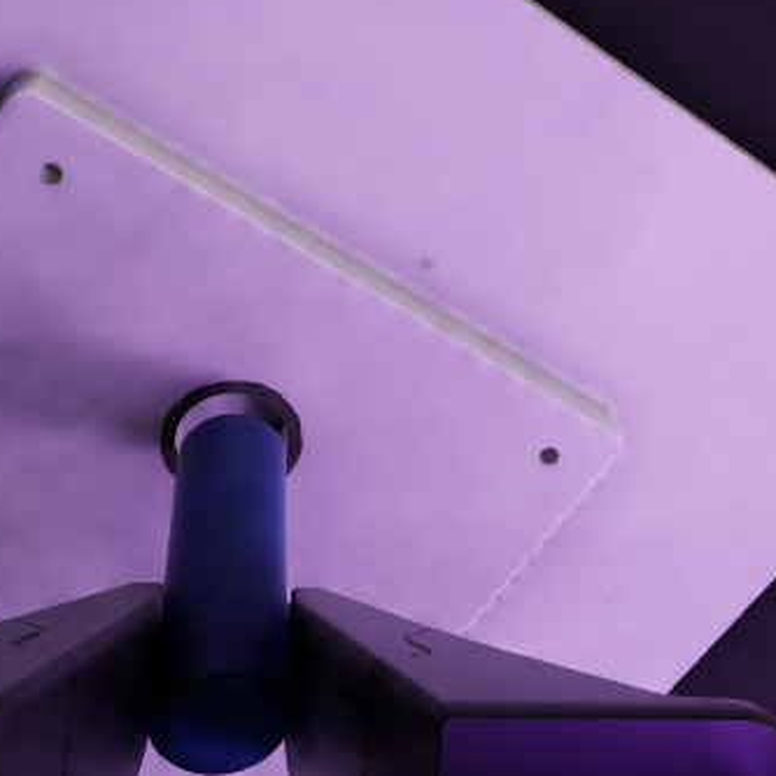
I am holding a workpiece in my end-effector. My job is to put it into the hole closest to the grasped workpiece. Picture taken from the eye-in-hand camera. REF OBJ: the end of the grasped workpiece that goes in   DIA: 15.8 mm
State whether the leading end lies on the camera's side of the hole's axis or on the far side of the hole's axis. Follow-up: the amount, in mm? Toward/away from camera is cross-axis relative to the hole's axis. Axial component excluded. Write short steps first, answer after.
Leading end at (232, 456), hole at (231, 440)
Gap along the axis ≈ 7.7 mm
Pushed straight in, it lands at (234, 426)
Its miss has a component of 14.5 px towards the camera
Scale that way ≈ 5.46 px/mm
Offset = 14.5 / 5.46 = 2.7 mm
Answer: 2.7 mm to the camera's side
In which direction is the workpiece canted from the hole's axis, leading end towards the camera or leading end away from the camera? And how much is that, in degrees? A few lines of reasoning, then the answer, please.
Leading end at (232, 456)
30 mm back along its center line: (225, 603)
If it were straight, that would be at (224, 601)
The difference has a component of 2.8 px away from the camera
At about 6.31 px/mm, that's 2.8 / 6.31 = 0.4 mm
Its rear end leans asin(0.4 / 30) = 1° that way, so its leading end points towards the camera
Answer: 1° towards
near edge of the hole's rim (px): (234, 393)
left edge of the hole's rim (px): (175, 439)
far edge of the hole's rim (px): (229, 486)
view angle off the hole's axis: 35°
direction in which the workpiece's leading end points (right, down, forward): [-0.13, -0.37, 0.92]
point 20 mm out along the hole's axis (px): (226, 525)
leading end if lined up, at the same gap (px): (230, 471)
